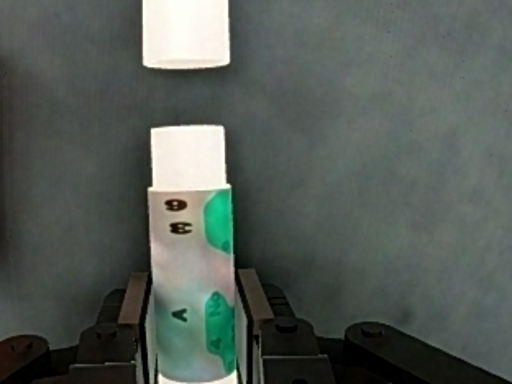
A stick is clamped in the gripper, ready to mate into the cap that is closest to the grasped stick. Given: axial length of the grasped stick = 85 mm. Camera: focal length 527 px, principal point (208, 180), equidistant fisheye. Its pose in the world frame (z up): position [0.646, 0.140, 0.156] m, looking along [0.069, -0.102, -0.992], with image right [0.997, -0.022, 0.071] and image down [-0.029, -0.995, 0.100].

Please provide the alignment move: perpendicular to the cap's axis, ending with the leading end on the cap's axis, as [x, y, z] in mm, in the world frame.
[0.1, 0.0, 2.5]

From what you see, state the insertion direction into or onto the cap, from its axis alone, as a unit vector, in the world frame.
[0.00, 1.00, 0.00]

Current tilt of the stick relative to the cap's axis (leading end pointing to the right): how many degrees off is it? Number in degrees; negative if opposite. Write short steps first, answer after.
Leading end at (187, 128)
50 mm back along its center line: (194, 303)
If it were straight, that would be at (192, 300)
The difference has a component of 2.1 px to the right
At about 3.45 px/mm, that's 2.1 / 3.45 = 0.6 mm
Its back end leans asin(0.6 / 50) = 1° that way, so its leading end points to the left
=> -1

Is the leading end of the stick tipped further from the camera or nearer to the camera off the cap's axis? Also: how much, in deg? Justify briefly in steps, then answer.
Leading end at (187, 128)
50 mm back along its center line: (194, 303)
If it were straight, that would be at (192, 300)
The difference has a component of 3.5 px nearer to the camera
At about 1.12 px/mm, that's 3.5 / 1.12 = 3.1 mm
Its back end leans asin(3.1 / 50) = 4° that way, so its leading end points further from the camera
=> Further, 4°

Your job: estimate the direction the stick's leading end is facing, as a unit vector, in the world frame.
[-0.01, 1.00, -0.06]
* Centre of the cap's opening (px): (186, 63)
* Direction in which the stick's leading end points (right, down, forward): [-0.04, -1.00, -0.04]
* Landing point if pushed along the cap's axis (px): (185, 64)
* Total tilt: 4°
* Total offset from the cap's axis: 2.5 mm
